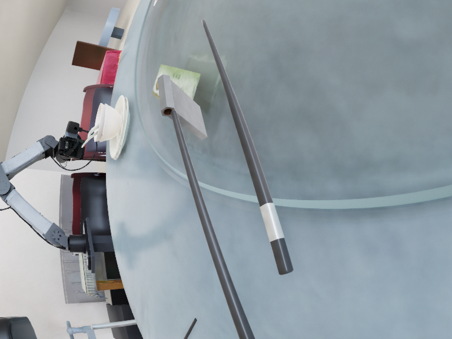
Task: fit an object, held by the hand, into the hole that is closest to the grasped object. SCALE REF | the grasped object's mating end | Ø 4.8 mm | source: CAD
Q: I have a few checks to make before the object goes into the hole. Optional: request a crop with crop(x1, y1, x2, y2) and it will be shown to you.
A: crop(110, 70, 210, 170)
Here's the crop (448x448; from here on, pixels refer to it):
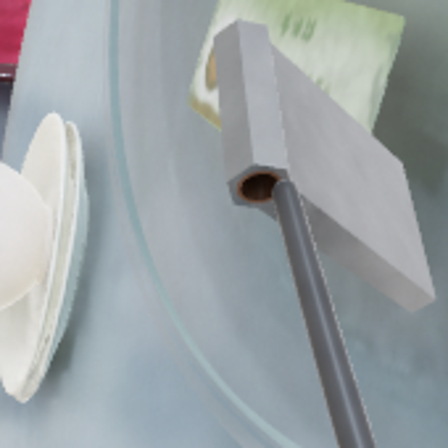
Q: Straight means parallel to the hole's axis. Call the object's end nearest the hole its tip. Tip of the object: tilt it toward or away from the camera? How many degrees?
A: Toward, 2°
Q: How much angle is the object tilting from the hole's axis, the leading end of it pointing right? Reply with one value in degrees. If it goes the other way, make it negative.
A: -5
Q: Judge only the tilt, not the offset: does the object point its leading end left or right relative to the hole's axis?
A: left
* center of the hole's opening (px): (260, 187)
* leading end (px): (283, 185)
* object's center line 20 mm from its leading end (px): (308, 277)
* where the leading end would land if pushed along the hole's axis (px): (282, 180)
